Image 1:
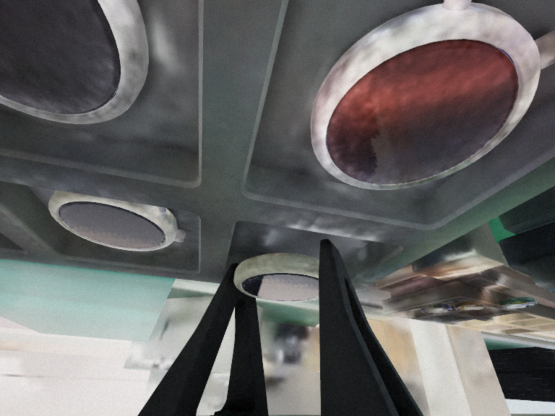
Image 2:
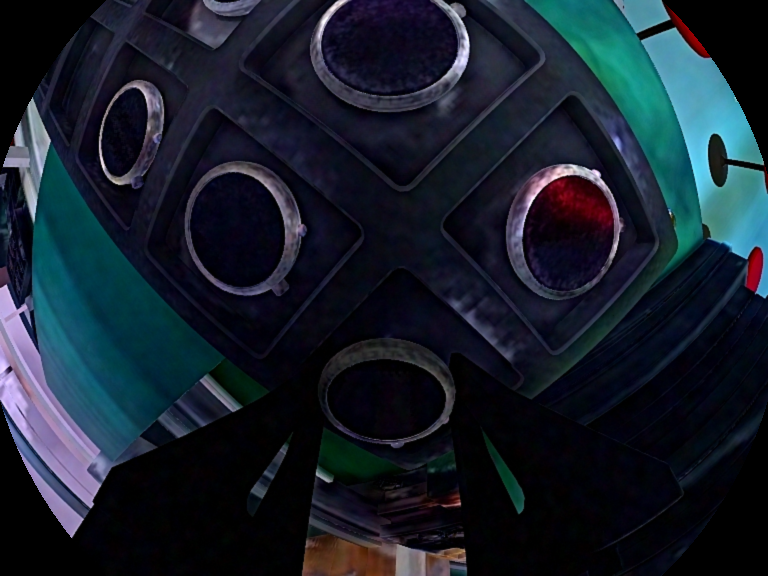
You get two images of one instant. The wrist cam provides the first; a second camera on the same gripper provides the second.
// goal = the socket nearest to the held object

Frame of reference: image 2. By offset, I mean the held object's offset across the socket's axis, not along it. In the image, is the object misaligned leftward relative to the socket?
Yes
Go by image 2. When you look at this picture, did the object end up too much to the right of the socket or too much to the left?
left
